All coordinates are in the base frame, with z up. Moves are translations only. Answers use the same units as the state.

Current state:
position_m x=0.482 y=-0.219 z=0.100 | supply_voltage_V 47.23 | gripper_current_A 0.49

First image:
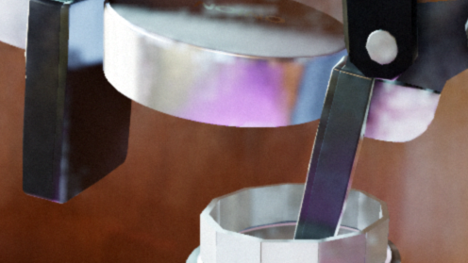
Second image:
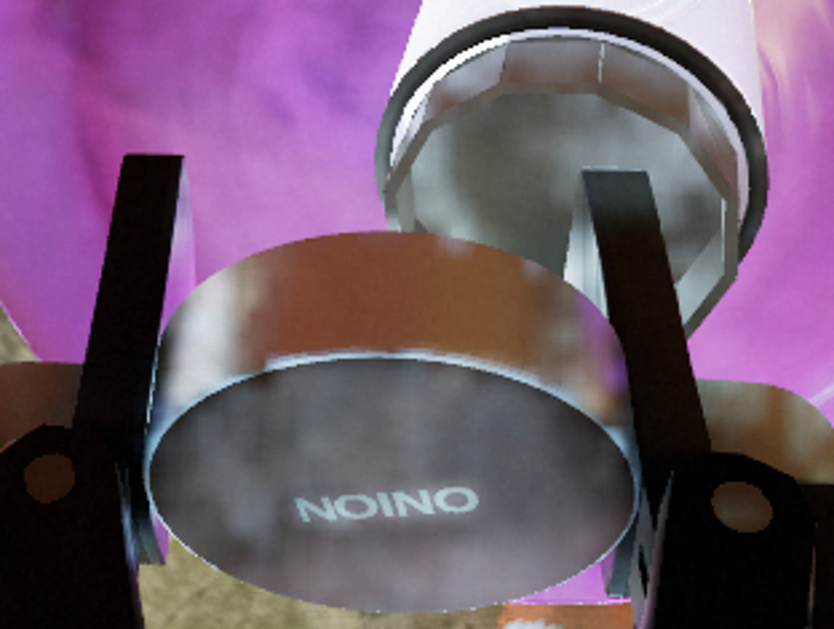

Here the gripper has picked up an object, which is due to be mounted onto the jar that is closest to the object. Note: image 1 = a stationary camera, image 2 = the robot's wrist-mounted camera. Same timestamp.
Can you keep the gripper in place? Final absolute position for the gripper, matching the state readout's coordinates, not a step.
x=0.482 y=-0.219 z=0.100
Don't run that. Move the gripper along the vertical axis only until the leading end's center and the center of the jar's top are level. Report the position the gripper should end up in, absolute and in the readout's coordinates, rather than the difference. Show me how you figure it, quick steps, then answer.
Now at x=0.482 y=-0.219 z=0.100
Move by x=0.000 y=0.000 z=-0.027
x: 0.482 + 0.000 = 0.482
y: -0.219 + 0.000 = -0.219
z: 0.100 - 0.027 = 0.073
Answer: x=0.482 y=-0.219 z=0.073
